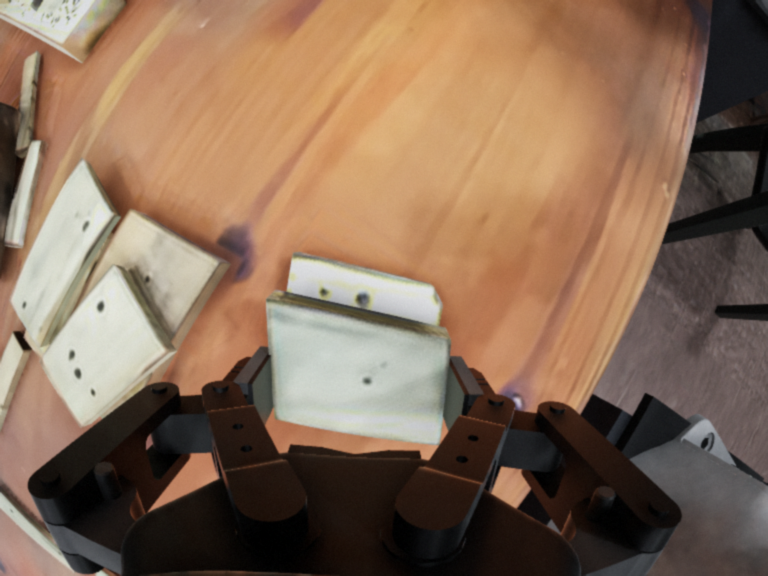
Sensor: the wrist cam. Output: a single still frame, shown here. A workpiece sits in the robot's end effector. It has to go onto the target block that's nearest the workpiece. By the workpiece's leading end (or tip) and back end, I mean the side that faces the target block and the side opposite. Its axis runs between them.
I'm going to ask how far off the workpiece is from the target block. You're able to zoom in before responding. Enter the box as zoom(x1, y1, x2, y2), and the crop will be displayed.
zoom(150, 180, 510, 540)
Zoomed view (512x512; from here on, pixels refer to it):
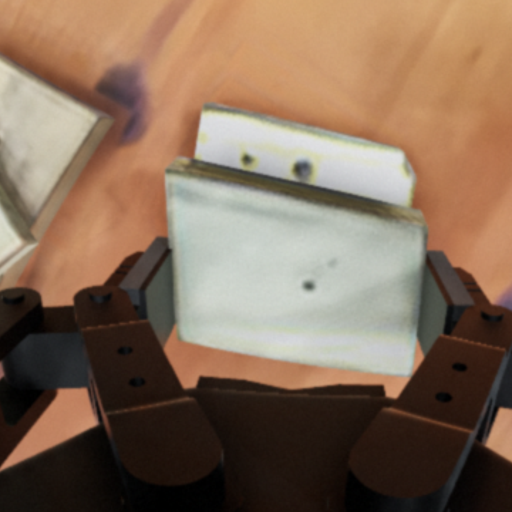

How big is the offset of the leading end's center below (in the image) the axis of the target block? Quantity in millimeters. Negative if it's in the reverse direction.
+20

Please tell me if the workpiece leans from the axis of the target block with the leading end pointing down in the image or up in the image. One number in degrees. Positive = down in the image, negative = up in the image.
-7

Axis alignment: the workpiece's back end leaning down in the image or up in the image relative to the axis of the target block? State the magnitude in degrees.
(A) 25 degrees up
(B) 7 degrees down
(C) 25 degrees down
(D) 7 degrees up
B

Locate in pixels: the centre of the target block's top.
[300, 191]

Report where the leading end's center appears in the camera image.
[297, 263]

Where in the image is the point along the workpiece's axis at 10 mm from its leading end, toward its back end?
[296, 276]

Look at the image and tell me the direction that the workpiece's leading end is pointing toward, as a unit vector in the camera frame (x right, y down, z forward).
[-0.04, -0.15, 0.99]

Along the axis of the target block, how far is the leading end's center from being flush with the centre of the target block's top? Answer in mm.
Can't tell exactly when looking along the axis: roughly 0 to 17 mm. A side view would help.

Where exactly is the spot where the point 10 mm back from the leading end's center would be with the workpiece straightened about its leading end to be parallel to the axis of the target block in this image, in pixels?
[296, 271]

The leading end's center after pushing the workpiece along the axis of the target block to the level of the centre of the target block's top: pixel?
[298, 257]
